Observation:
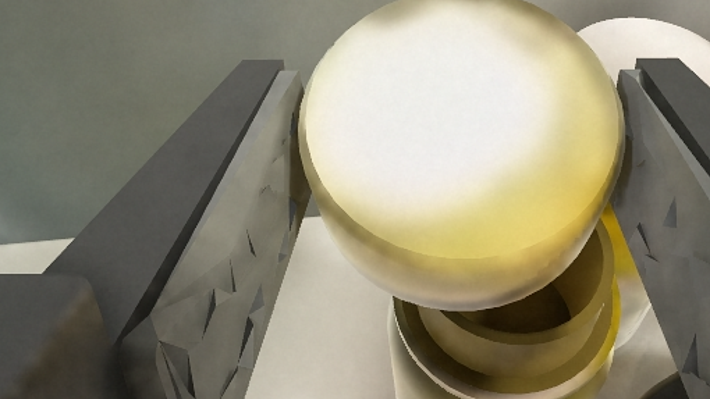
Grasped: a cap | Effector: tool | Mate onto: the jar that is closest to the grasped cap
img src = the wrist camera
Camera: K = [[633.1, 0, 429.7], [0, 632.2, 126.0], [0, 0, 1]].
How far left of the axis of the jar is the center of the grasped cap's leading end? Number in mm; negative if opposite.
8
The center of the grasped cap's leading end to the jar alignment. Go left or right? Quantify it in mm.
right, 8 mm
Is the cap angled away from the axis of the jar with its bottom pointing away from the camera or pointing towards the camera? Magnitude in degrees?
away, 12 degrees
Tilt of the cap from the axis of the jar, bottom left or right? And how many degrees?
left, 1 degree
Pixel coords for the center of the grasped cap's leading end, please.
(457, 172)
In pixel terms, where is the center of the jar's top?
(513, 247)
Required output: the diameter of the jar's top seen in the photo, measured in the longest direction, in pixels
204 px
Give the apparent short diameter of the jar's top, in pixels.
174 px
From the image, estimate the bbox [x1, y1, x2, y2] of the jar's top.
[414, 169, 615, 344]
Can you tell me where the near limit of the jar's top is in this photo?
(505, 345)
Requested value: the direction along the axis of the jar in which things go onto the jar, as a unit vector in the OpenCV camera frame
[0.00, 0.66, 0.75]
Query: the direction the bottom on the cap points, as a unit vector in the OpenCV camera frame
[0.02, 0.49, 0.87]
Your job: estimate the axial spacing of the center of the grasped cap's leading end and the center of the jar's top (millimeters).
15 mm
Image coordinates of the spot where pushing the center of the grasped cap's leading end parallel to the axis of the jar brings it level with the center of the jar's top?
(454, 242)
